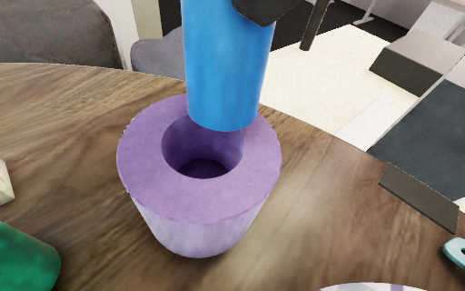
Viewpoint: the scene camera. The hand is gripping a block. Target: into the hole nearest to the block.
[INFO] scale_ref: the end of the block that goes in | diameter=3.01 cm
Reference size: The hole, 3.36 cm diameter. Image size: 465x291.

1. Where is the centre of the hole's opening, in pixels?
(204, 141)
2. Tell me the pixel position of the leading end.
(222, 110)
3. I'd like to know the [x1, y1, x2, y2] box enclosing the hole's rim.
[160, 113, 244, 178]
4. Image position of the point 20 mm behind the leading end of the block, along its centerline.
(225, 65)
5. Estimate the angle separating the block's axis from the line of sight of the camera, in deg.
57
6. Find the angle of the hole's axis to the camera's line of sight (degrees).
39
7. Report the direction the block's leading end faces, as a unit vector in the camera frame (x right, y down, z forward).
[-0.10, 0.73, 0.68]
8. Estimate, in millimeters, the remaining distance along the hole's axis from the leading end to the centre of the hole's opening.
4 mm
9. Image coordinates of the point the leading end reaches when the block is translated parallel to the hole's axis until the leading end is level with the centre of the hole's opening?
(221, 118)
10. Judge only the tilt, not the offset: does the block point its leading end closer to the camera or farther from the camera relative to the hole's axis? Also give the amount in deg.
9° closer
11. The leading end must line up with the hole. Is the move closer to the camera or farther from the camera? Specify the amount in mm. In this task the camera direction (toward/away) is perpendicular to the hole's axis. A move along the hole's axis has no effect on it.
15 mm closer
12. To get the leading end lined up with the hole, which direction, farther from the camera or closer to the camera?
closer
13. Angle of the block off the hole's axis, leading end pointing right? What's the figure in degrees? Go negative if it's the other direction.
2
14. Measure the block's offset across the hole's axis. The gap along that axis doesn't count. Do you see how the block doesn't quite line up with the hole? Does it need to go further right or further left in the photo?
It needs to go further left.
